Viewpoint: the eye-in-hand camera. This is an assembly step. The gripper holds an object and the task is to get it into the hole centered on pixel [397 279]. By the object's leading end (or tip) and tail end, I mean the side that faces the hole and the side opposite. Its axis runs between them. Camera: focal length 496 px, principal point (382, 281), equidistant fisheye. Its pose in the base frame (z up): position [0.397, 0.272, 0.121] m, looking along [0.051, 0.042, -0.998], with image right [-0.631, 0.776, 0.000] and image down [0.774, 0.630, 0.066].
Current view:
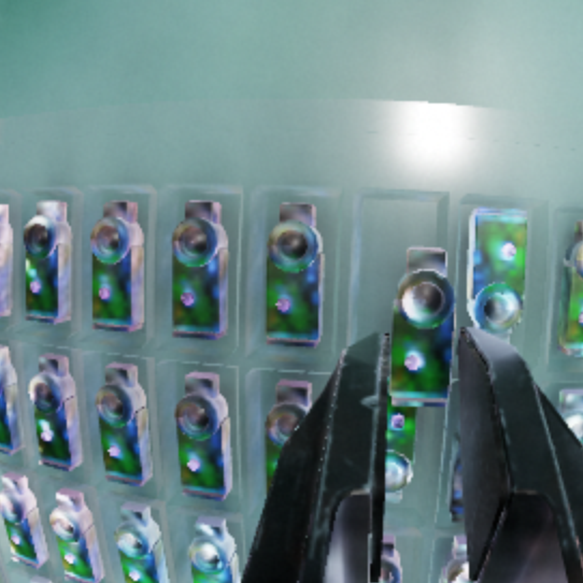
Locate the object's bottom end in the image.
(421, 322)
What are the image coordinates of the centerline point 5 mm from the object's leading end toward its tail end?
(423, 327)
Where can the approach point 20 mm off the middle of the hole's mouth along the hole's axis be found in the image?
(400, 286)
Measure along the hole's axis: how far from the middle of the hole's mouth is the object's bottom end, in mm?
Can't tell exactly from nearly end-on: roughly 1 to 14 mm. A look from the side would settle it.
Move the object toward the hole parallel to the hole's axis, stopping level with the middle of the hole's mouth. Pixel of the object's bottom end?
(420, 319)
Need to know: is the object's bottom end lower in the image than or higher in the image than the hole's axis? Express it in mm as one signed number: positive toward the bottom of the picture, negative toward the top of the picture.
9.1
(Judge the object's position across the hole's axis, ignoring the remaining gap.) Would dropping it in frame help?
No
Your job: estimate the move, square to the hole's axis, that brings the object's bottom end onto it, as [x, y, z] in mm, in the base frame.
[-3.7, -9.8, 0.0]
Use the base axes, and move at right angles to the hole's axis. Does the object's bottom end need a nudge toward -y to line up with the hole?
Yes
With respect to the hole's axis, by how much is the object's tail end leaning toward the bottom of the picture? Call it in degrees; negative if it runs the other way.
4.6
